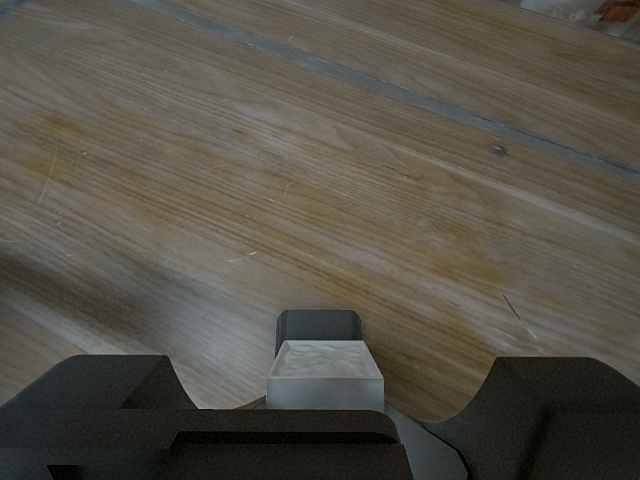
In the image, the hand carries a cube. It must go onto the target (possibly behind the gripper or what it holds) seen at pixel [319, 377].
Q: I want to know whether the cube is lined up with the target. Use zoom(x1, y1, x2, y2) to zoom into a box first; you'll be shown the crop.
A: zoom(190, 200, 470, 480)
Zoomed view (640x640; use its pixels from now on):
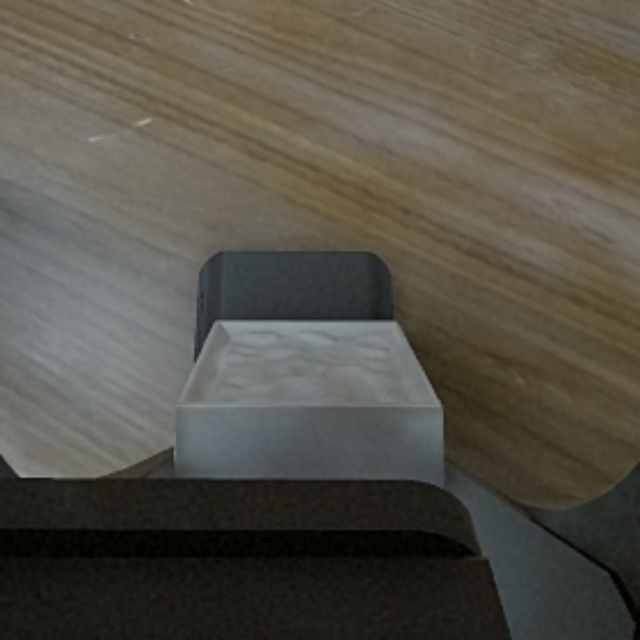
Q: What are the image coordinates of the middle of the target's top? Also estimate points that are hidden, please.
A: (296, 404)
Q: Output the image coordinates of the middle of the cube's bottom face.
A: (305, 416)
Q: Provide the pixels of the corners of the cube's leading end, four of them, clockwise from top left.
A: (214, 320), (397, 320), (400, 515), (211, 514)
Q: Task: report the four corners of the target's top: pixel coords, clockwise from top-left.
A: (218, 249), (373, 250), (389, 590), (200, 594)
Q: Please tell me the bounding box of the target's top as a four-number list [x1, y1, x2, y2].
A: [200, 249, 389, 594]
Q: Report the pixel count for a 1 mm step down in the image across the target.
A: 3.7
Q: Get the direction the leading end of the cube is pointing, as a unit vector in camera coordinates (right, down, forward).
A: [0.00, 0.08, 1.00]
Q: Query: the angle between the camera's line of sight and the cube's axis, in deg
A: 25 degrees
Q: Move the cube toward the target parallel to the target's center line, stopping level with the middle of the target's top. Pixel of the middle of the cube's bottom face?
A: (303, 410)
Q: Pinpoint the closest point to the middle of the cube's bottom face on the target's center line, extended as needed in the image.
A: (297, 409)
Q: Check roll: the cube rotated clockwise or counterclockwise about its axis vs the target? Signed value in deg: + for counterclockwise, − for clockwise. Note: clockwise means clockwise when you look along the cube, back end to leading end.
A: 0
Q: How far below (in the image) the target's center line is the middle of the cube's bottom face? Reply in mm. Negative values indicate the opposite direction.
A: 1.7
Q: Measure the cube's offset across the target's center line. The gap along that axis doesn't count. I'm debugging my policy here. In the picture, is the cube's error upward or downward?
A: Downward
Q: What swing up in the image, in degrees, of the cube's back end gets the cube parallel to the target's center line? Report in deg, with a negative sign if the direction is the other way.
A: 17
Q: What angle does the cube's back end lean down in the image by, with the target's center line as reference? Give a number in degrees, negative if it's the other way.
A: 17
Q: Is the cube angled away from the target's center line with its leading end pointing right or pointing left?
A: right
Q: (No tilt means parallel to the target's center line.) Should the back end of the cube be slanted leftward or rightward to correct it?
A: It should be slanted rightward.
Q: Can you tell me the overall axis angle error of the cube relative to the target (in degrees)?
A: 17 degrees
